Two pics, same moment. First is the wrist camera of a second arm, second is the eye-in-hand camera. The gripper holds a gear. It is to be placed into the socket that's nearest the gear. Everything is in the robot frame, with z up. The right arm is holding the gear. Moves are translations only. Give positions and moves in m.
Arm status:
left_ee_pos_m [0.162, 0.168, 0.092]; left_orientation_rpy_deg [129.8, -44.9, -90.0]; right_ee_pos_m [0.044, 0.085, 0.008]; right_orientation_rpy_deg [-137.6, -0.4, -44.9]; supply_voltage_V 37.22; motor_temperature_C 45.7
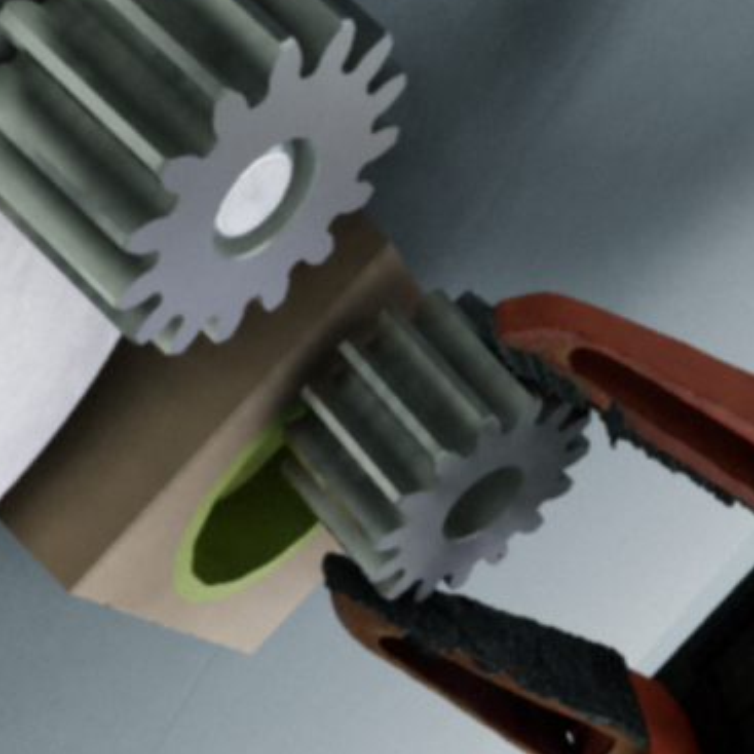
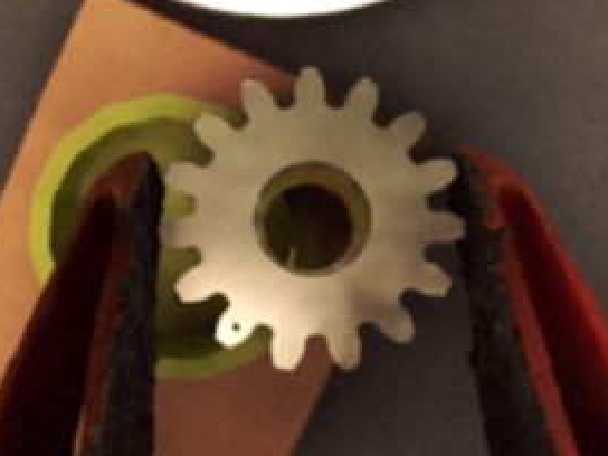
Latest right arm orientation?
[-137.6, -0.4, -44.9]
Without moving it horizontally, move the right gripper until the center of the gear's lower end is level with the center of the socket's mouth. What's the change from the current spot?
[0.000, 0.000, -0.007]
